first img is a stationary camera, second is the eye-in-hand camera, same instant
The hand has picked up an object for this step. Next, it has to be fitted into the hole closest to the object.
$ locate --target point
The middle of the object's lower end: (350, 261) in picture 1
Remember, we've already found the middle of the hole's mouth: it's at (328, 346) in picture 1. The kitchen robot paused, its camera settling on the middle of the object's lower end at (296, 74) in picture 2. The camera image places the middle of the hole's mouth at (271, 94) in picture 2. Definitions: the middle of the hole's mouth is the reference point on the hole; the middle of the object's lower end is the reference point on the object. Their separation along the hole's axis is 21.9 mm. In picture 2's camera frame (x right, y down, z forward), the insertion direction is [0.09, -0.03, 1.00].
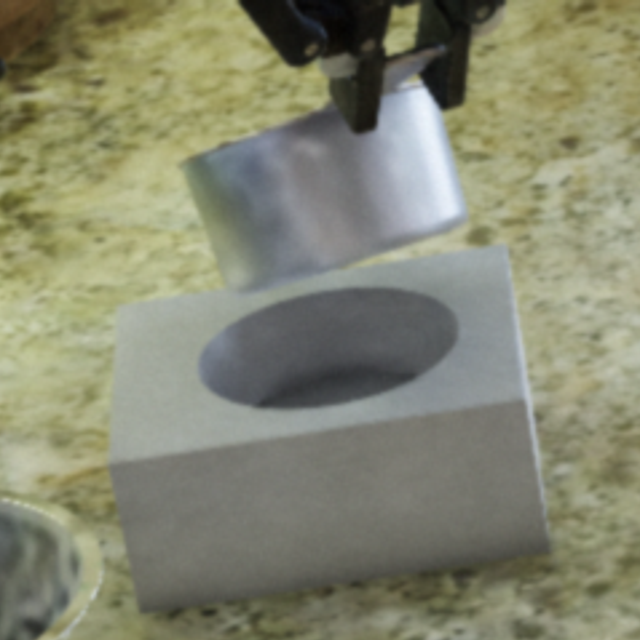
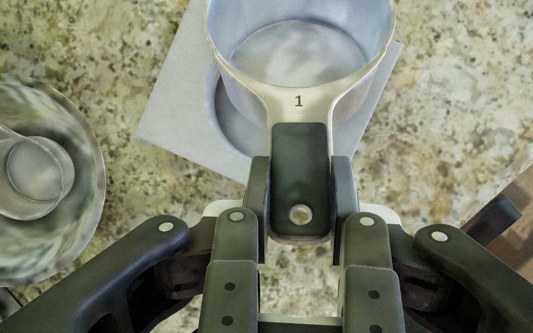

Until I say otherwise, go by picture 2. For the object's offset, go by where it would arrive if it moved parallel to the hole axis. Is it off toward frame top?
Yes

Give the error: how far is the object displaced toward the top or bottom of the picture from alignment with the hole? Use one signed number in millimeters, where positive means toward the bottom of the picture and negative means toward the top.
-8.1 mm

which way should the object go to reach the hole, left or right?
left

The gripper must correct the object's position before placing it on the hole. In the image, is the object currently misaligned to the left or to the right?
To the right

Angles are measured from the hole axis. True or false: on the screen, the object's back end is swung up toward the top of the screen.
True

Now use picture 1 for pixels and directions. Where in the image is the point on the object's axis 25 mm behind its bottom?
(326, 186)

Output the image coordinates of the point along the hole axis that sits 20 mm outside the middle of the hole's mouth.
(317, 290)

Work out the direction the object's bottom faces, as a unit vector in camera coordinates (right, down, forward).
[0.31, 0.95, 0.02]

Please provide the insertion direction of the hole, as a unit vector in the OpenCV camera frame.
[0.18, 0.87, 0.46]

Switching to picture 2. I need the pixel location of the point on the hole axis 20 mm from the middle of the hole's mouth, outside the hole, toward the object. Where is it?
(268, 89)

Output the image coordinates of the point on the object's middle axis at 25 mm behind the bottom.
(297, 42)

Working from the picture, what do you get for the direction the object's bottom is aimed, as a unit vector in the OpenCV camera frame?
[0.05, 0.43, 0.90]

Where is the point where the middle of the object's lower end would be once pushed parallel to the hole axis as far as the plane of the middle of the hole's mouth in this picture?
(297, 80)

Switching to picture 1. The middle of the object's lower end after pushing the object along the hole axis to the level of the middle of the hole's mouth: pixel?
(361, 322)

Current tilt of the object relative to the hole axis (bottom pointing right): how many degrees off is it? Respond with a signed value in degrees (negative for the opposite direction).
7.4

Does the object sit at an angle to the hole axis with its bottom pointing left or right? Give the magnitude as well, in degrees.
7.4° right

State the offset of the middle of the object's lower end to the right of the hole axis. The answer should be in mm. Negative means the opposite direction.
11.9

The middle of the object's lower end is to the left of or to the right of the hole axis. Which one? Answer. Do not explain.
right
